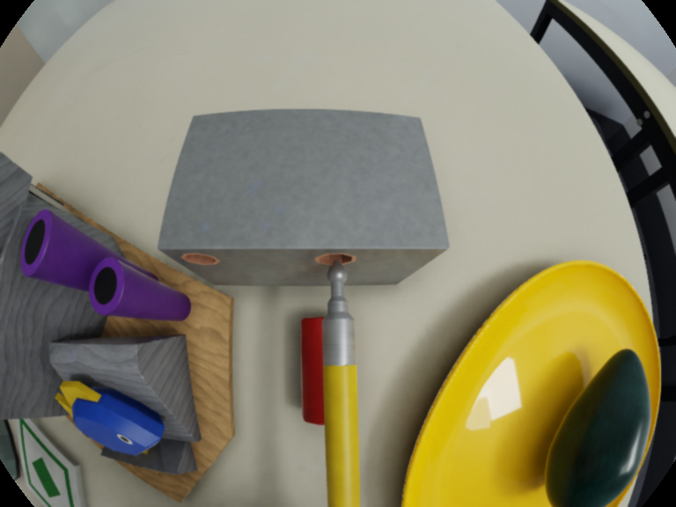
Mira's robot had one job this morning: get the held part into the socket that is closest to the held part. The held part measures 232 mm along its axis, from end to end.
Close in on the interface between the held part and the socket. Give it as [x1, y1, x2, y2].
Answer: [270, 230, 400, 360]
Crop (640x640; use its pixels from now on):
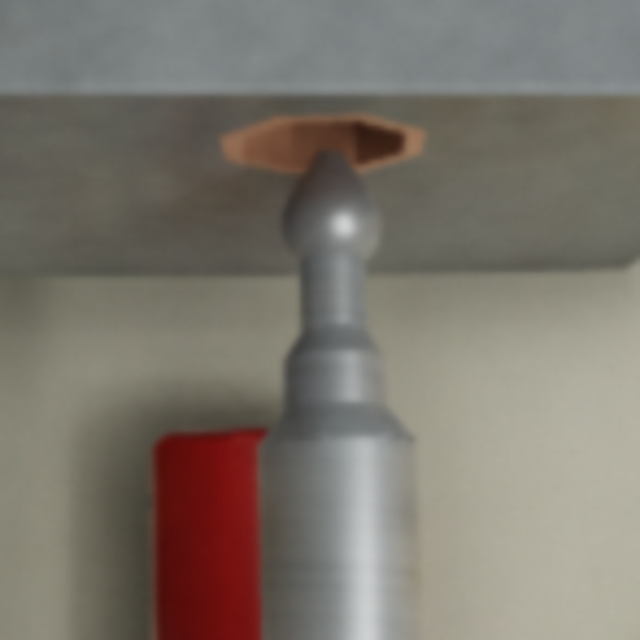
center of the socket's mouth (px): [323, 146]
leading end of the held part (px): [329, 153]
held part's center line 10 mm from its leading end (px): [333, 315]
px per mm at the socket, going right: 16.5
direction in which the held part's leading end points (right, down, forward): [-0.03, -0.93, 0.36]
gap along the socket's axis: 1 mm
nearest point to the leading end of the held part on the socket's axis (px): [323, 155]
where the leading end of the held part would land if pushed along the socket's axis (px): [328, 143]
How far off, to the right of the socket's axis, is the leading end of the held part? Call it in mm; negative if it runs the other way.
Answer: 0
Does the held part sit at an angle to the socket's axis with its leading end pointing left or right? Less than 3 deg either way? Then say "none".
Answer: none
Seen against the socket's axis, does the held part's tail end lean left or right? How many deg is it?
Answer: 0 deg
